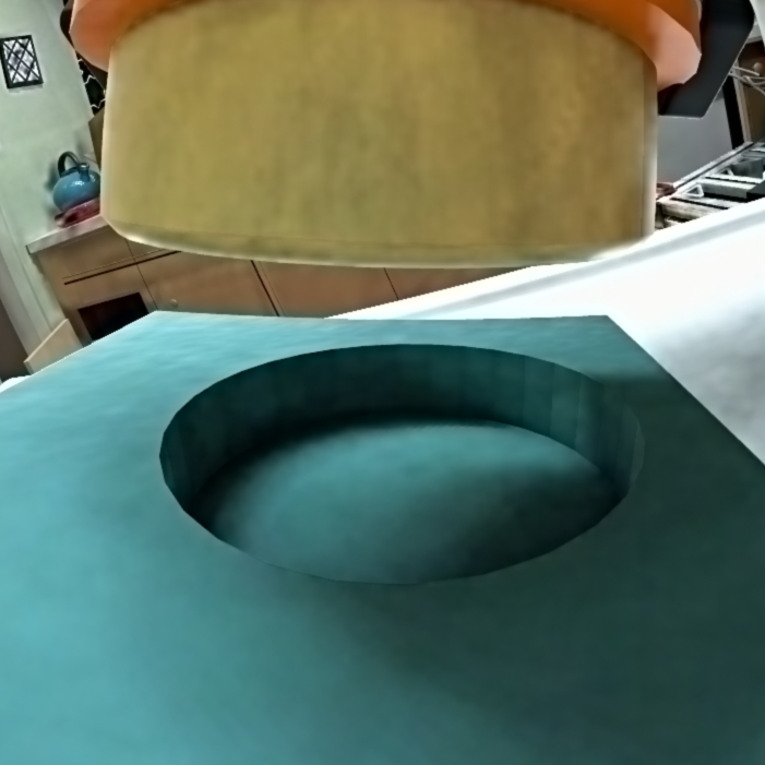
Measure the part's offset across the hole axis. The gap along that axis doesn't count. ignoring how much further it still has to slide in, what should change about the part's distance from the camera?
make it farther
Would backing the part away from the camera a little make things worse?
No
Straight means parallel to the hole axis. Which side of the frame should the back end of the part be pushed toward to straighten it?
Left
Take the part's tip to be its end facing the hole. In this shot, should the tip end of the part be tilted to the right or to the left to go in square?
It should be tilted to the right.
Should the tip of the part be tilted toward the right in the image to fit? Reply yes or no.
yes
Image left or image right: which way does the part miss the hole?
Image left
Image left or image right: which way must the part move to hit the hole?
Image right
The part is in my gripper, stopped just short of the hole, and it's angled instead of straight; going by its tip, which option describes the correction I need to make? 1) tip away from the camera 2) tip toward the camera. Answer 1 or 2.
1
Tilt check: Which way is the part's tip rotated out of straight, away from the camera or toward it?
The tip is rotated 2° toward the camera.
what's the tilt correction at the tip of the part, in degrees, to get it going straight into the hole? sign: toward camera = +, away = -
-2°
